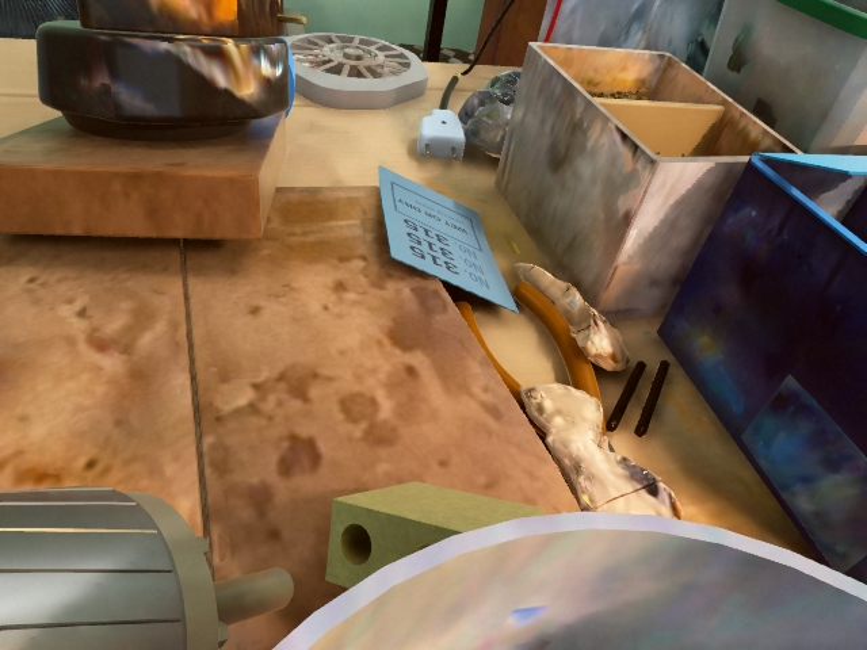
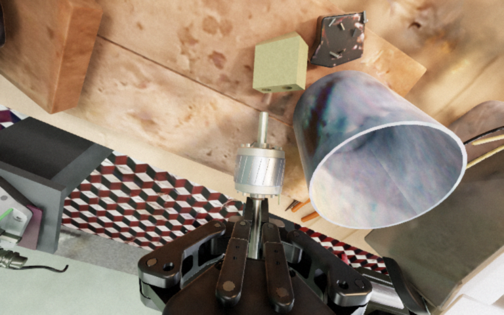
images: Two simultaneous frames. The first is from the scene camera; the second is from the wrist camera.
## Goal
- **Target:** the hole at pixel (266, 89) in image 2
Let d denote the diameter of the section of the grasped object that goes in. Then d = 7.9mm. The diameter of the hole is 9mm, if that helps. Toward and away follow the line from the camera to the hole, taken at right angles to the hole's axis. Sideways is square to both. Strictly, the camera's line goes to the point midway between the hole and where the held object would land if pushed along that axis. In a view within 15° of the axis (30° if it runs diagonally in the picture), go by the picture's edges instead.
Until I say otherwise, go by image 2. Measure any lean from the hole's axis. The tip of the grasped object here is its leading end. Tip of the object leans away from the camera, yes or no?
Yes
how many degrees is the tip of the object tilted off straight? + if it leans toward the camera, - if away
-4°
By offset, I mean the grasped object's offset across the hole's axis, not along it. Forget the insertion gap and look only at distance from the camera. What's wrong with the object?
Too far from the camera.
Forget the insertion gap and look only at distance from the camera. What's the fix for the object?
Move it toward the camera.
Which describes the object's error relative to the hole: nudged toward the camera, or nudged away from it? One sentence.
It's nudged away from the camera.
